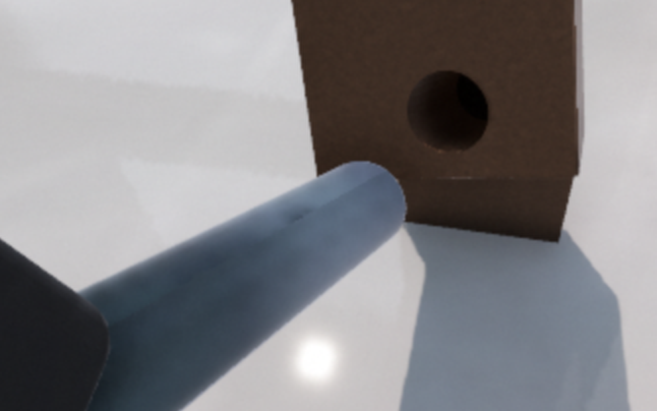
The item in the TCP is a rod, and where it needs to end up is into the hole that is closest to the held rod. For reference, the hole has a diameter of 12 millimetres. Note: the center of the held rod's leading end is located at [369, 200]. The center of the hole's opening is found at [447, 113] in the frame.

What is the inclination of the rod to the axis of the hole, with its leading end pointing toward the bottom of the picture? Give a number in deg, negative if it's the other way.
-1
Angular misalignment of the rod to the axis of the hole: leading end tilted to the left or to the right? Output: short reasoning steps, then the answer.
Leading end at [369, 200]
30 mm back along its center line: [165, 330]
If it were straight, that would be at [205, 328]
The difference has a component of 42.9 px to the left
At about 12.9 px/mm, that's 42.9 / 12.9 = 3.3 mm
Its rear end leans asin(3.3 / 30) = 6° that way, so its leading end points to the right
Answer: right
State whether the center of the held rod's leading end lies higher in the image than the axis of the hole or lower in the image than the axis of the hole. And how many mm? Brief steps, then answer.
Leading end at [369, 200], hole at [447, 113]
Gap along the axis ≈ 18.6 mm
Pushed straight in, it lands at [416, 164]
Its miss has a component of 52.1 px toward the bottom of the picture
Scale that way ≈ 6.72 px/mm
Offset = 52.1 / 6.72 = 7.8 mm
Answer: lower, 7.8 mm
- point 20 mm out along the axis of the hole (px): [402, 139]
